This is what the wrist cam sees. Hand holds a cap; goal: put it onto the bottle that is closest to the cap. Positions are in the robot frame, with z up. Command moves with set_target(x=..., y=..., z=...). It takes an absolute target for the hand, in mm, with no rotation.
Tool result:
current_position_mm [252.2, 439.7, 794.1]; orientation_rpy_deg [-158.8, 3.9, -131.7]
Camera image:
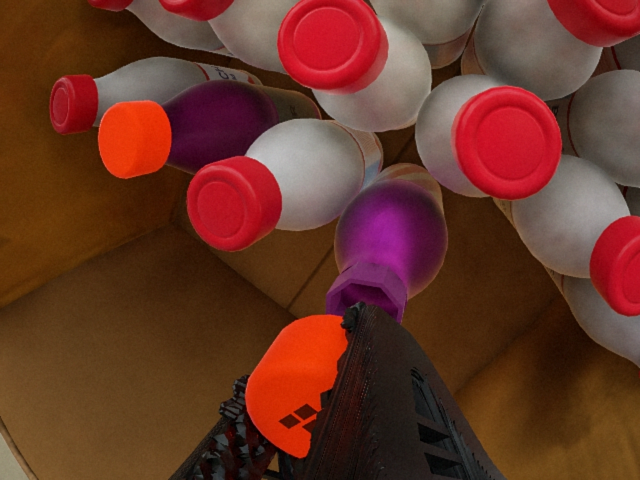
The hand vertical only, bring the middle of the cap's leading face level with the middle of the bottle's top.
set_target(x=252.2, y=439.7, z=764.7)
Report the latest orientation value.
[-158.8, 3.9, -131.7]
